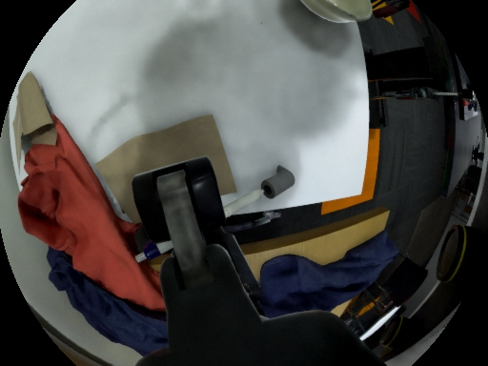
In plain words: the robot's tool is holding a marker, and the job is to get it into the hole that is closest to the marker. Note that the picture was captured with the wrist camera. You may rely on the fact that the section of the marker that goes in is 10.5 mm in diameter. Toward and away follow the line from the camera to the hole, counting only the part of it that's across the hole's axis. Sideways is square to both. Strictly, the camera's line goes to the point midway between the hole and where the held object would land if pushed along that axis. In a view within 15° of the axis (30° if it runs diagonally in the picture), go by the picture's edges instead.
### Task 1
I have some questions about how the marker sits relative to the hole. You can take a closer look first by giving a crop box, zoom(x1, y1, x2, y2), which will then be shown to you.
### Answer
zoom(200, 150, 300, 250)
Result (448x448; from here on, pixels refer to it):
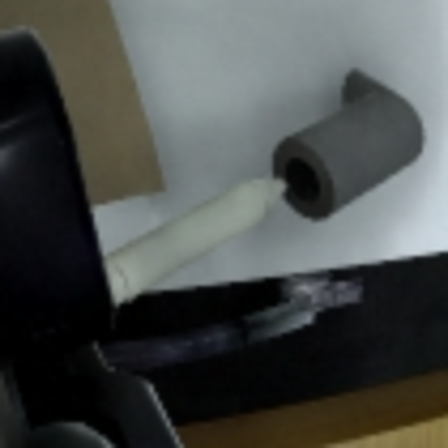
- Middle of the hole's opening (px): (302, 180)
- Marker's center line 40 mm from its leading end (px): (157, 255)
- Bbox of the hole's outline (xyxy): [285, 157, 320, 202]
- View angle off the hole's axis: 52.9°
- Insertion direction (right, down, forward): [0.77, -0.37, 0.52]
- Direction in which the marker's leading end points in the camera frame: [0.74, -0.36, 0.57]
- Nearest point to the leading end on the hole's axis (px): (290, 187)
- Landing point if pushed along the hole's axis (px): (294, 176)
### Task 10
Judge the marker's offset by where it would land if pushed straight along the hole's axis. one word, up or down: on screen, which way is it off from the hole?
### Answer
up
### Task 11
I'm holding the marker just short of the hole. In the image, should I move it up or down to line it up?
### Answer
down
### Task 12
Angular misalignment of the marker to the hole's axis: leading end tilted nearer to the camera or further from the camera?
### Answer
Further
